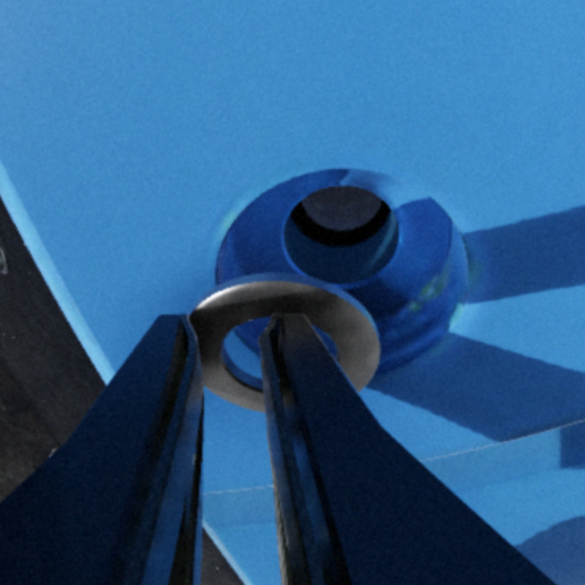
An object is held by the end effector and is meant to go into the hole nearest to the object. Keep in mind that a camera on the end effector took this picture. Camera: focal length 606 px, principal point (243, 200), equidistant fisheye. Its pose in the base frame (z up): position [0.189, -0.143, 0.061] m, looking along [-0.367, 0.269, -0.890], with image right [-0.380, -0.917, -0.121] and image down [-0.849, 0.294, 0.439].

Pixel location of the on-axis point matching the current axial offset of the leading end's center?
(344, 316)

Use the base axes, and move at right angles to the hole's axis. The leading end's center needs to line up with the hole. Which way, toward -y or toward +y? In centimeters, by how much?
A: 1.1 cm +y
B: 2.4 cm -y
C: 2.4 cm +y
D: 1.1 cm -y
D

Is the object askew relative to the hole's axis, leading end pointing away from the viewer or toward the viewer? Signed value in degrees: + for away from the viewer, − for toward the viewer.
-8

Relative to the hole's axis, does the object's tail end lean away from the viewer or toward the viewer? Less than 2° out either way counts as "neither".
Away

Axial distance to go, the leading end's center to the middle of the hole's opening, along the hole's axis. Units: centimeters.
0.8 cm

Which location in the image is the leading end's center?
(280, 345)

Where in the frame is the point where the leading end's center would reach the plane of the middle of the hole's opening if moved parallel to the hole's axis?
(284, 315)

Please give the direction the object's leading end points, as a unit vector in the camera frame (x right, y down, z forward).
[0.12, -0.55, 0.82]

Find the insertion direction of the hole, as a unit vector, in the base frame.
[0.00, 0.00, -1.00]

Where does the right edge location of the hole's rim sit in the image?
(467, 289)

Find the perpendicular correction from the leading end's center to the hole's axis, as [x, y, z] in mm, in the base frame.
[2.3, -10.8, 0.0]

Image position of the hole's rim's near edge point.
(350, 168)

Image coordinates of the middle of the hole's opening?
(343, 287)

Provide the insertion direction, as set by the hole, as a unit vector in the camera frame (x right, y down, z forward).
[0.12, -0.44, 0.89]

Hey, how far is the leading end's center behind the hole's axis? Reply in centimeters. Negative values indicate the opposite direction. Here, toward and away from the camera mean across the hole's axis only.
0.6

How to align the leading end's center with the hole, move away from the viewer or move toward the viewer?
Toward

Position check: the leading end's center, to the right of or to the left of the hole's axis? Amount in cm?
0.9 cm left

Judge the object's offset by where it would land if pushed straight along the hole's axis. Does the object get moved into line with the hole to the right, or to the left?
right

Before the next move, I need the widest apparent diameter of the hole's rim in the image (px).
251

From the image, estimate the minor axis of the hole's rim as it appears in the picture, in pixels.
209
